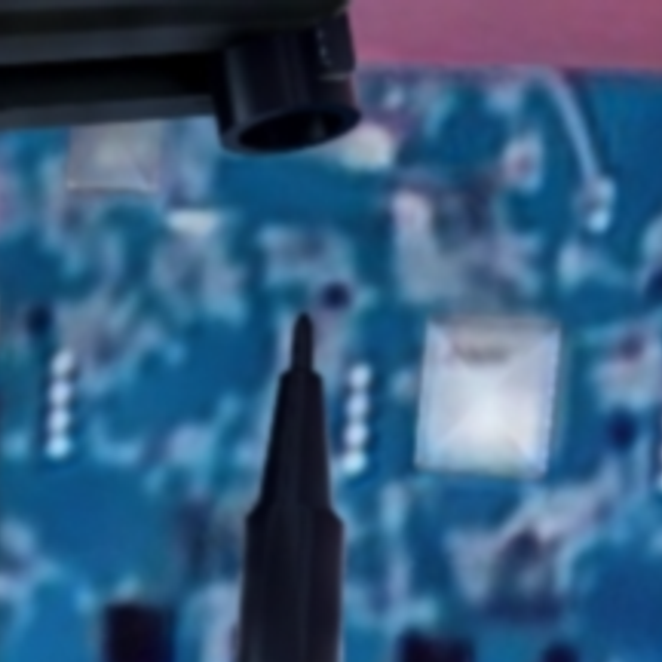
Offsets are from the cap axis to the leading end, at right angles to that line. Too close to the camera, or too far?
Too close.
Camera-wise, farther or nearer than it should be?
Nearer
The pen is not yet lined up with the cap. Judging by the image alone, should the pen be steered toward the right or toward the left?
Toward the right
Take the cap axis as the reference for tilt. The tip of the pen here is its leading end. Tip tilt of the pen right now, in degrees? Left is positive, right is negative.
-12°
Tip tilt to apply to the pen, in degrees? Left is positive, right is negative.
+12°
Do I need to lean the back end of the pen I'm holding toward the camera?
No.
